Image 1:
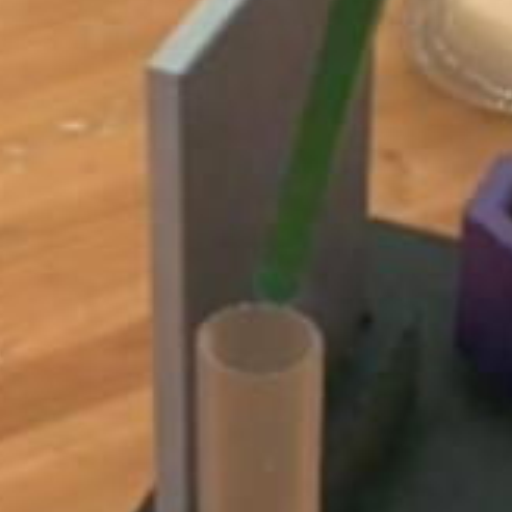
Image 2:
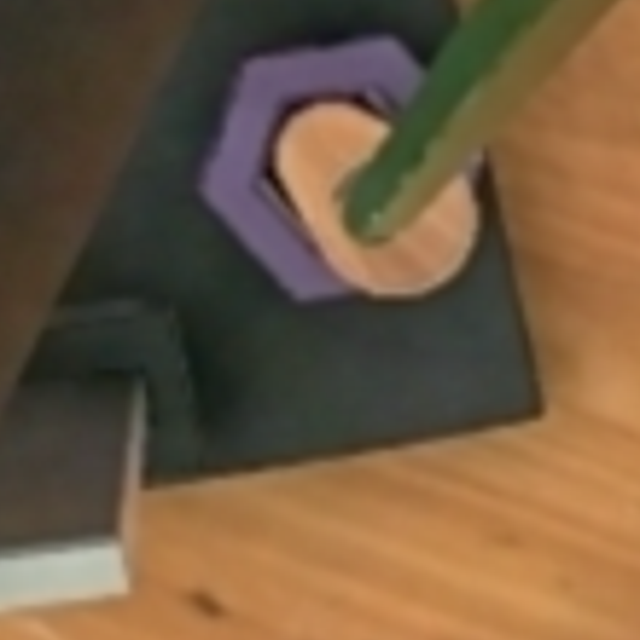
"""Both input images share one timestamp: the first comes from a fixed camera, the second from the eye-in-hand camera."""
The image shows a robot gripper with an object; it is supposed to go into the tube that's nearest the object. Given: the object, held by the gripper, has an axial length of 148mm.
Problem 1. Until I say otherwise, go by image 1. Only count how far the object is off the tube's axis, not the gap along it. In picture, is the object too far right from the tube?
Yes
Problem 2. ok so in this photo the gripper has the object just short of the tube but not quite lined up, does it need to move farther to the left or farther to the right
farther to the left
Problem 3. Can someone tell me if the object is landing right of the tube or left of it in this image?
It's landing right of it.
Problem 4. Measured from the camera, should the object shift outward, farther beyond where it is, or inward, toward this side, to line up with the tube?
Inward
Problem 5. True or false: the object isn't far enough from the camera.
False
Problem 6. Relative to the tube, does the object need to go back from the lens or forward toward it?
Forward toward the lens, 2.1 mm.
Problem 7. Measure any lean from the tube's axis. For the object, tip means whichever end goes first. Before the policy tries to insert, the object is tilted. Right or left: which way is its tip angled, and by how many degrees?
Left, 10 degrees
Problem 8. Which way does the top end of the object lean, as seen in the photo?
Right
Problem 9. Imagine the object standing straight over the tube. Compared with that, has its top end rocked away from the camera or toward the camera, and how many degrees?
Toward the camera, 9 degrees.
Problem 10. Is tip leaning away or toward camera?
away
